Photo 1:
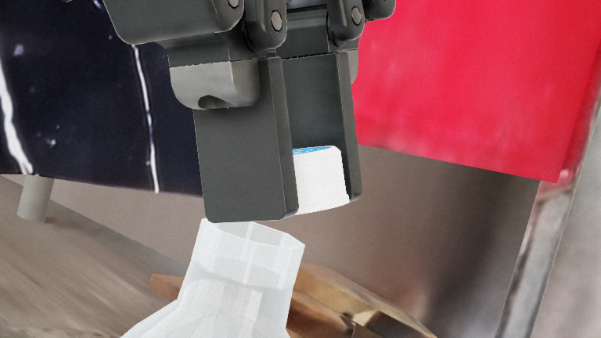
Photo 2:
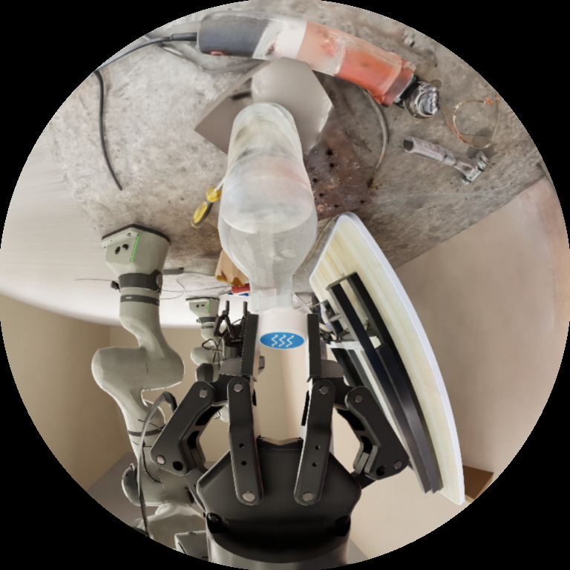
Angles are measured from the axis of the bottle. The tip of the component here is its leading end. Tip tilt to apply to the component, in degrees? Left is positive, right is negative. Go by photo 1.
+23°

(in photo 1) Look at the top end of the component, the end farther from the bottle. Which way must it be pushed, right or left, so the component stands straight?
Right

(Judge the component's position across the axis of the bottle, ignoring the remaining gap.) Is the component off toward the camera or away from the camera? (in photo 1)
away from the camera

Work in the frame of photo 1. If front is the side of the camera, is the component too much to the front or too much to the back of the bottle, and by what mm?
Too much to the back, 3 mm.

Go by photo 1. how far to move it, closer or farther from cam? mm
closer, 3 mm

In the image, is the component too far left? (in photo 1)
No

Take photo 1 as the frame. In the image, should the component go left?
Yes

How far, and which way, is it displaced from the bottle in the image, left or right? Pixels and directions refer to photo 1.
6 mm right

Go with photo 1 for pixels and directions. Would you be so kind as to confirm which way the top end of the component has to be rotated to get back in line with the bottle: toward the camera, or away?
Toward

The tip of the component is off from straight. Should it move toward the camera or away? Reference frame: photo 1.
away

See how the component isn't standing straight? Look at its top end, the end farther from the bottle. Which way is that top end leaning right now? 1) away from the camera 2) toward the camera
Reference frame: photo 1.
1
